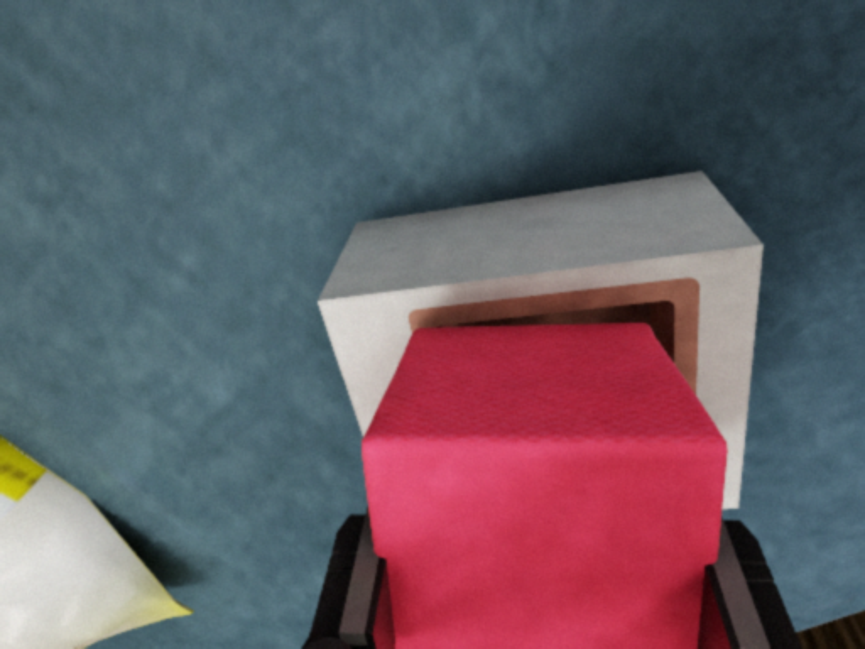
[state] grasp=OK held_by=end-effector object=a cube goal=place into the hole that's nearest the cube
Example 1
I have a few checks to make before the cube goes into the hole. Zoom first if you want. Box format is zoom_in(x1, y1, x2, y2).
zoom_in(260, 129, 780, 649)
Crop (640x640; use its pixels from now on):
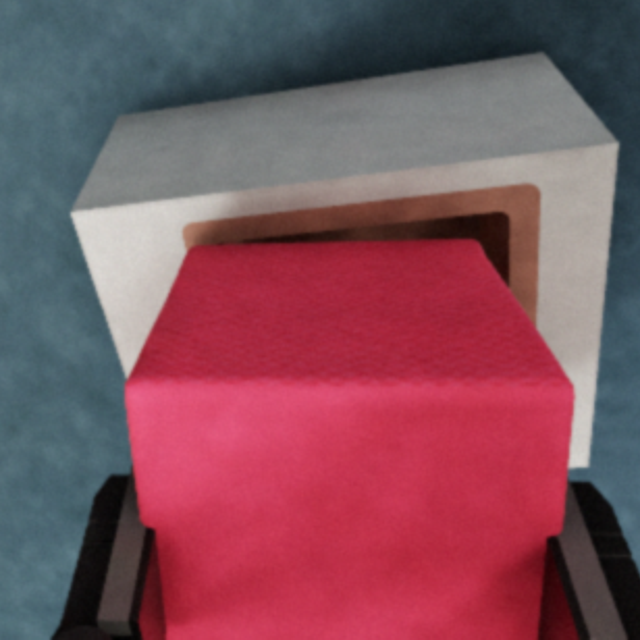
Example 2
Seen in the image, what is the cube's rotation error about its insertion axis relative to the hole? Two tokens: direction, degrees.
clockwise 6
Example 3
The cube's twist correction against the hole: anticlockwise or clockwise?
The twist correction is anticlockwise.
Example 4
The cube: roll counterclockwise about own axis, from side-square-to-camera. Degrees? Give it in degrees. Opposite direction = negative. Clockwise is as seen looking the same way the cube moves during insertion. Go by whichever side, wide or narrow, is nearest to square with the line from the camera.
-3
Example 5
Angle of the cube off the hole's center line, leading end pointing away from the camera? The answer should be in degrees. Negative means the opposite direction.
+14
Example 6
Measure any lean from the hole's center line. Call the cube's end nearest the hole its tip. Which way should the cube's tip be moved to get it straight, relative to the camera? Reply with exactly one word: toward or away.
toward
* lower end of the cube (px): [331, 367]
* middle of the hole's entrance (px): [368, 341]
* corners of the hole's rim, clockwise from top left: [209, 243], [511, 209], [508, 428], [256, 444]
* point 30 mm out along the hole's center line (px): [378, 425]
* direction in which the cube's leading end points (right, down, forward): [0.12, -0.32, 0.94]
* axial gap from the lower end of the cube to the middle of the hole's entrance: 9 mm
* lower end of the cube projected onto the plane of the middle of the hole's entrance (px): [330, 343]
